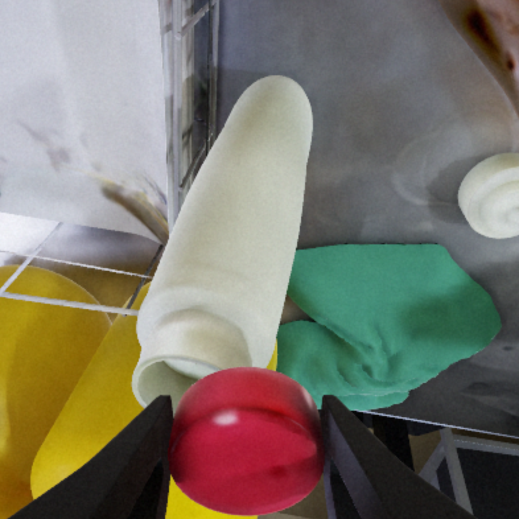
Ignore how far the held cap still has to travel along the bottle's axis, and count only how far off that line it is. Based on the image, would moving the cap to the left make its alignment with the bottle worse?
No

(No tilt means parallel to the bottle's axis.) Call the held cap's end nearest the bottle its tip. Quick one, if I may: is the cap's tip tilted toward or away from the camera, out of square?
Away

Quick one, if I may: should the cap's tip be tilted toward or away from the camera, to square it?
Toward

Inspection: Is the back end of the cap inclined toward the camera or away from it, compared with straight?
The back end is inclined 13° toward the camera.

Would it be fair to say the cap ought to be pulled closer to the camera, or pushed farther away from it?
pushed

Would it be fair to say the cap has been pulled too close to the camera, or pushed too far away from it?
pulled

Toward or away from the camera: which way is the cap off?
Toward the camera

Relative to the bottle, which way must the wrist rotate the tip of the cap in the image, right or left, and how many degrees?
Right, 5 degrees

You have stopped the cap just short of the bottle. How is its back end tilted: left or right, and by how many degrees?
Right, 5°

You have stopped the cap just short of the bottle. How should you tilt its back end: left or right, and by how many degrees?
Left, 5°
